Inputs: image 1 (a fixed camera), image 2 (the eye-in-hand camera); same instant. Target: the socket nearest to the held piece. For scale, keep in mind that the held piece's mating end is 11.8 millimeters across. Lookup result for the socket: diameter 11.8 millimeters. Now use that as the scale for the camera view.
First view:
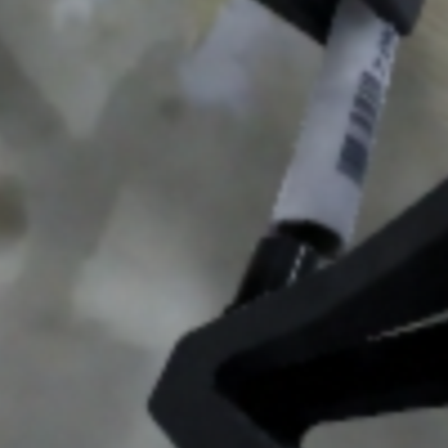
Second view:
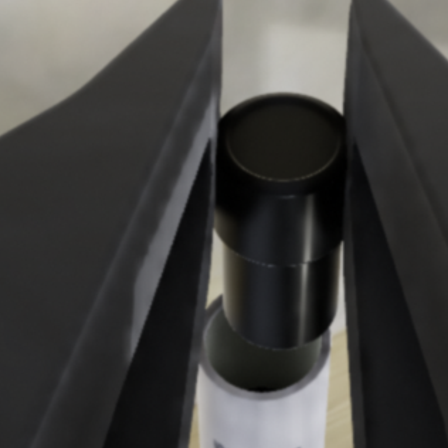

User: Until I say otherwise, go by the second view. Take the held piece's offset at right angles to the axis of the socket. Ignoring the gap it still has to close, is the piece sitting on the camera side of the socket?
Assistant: No

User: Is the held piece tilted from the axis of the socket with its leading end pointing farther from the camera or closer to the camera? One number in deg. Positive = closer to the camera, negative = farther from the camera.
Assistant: +4

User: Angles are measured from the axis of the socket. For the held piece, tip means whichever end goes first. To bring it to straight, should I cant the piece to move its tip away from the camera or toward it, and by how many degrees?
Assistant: Tip away from the camera, 4°
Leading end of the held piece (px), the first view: (288, 251)
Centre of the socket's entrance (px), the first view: (307, 240)
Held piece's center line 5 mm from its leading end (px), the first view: (279, 276)
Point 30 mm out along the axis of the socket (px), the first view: (259, 399)
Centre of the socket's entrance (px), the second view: (263, 337)
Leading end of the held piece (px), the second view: (280, 304)
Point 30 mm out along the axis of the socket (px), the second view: (265, 144)
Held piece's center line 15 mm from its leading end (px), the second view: (282, 204)
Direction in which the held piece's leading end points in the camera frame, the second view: [-0.03, 0.82, 0.57]
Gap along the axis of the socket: 3.0 mm
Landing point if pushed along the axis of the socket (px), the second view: (280, 321)
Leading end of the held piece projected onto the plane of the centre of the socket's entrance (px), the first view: (293, 236)
